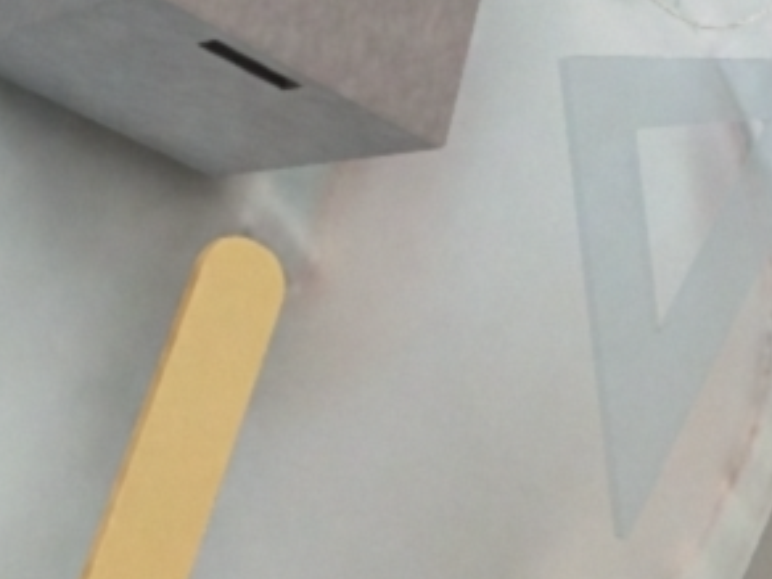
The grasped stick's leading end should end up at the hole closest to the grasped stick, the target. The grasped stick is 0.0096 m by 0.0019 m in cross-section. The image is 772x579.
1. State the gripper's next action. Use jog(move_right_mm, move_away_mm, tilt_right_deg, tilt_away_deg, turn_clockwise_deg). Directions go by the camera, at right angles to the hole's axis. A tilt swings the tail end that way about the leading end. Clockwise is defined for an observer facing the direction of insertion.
jog(-5.0, -6.7, 4, 1, 3)
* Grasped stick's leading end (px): [253, 243]
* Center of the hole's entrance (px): [250, 65]
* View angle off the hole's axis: 70.3 degrees
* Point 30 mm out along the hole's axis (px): [159, 370]
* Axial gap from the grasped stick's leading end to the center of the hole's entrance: 15.0 mm
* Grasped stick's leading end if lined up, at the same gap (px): [206, 212]
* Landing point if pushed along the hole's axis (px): [293, 101]
